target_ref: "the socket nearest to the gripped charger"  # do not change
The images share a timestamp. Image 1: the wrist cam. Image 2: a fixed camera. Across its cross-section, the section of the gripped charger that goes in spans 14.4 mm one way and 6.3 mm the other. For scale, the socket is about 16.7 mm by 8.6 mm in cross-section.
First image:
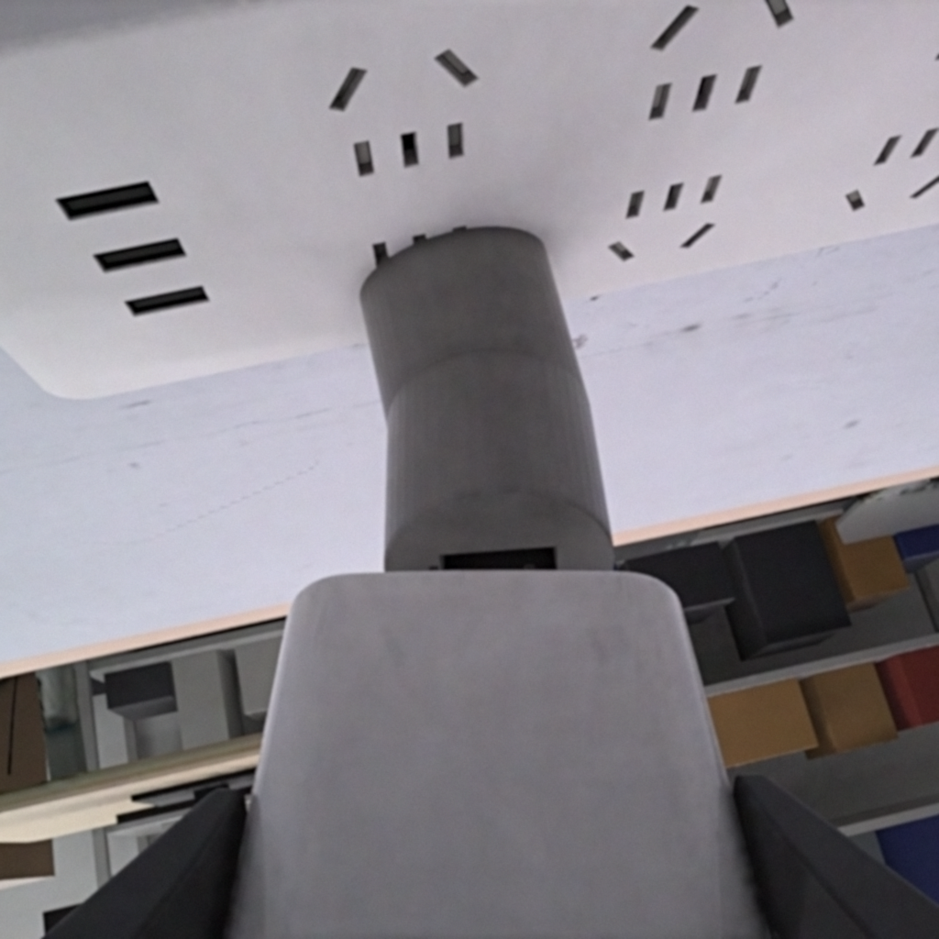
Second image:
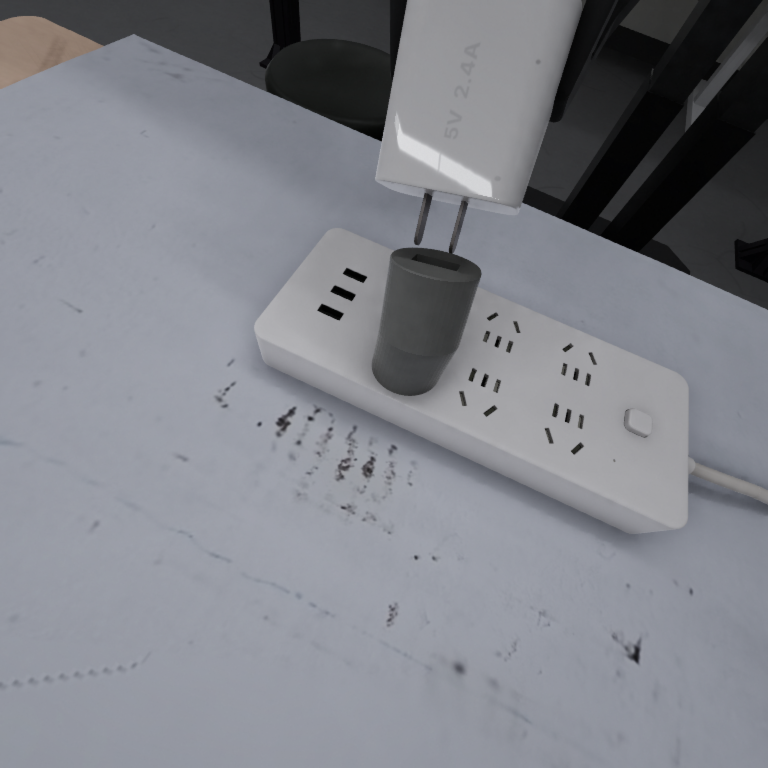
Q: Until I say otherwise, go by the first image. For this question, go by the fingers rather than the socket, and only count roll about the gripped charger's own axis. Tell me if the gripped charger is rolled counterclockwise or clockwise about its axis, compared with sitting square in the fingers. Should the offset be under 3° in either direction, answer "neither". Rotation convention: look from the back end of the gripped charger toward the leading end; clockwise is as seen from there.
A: neither

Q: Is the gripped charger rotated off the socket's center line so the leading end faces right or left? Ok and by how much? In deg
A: Right, 1°

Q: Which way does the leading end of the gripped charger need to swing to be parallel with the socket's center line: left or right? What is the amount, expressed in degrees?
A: Left, 1°

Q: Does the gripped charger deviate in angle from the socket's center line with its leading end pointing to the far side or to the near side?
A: Far side

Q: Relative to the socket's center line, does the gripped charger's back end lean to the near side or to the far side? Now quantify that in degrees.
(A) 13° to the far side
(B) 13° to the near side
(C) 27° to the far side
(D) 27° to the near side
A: B

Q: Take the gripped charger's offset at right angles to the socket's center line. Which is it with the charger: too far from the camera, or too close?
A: Too close to the camera, 3 mm.

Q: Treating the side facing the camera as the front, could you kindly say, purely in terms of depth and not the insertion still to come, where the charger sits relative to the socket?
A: In front of it

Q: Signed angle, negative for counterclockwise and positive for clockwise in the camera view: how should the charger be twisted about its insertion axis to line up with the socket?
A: -5°

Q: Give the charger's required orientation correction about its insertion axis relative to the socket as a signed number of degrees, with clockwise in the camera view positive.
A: -5°

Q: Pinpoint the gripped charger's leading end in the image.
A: x=481, y=573

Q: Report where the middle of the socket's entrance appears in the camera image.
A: x=499, y=569

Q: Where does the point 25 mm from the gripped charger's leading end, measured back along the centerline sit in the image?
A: x=485, y=706

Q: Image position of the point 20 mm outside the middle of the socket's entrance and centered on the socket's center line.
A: x=507, y=690

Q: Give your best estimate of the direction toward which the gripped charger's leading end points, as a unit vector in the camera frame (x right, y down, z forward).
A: [-0.01, -0.55, 0.84]

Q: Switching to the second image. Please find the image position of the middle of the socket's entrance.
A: x=436, y=262

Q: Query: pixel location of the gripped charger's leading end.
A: x=433, y=249

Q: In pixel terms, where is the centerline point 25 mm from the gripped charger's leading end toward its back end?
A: x=453, y=171

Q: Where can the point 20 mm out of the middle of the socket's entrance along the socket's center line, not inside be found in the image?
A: x=450, y=201

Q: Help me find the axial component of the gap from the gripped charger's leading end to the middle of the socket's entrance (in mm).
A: 3 mm

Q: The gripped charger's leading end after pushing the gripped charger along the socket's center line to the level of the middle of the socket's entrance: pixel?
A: x=431, y=258

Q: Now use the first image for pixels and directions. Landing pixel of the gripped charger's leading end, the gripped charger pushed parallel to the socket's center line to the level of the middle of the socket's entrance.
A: x=480, y=555

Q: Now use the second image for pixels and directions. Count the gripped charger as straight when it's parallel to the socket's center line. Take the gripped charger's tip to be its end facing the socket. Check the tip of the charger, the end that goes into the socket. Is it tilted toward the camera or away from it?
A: Toward the camera
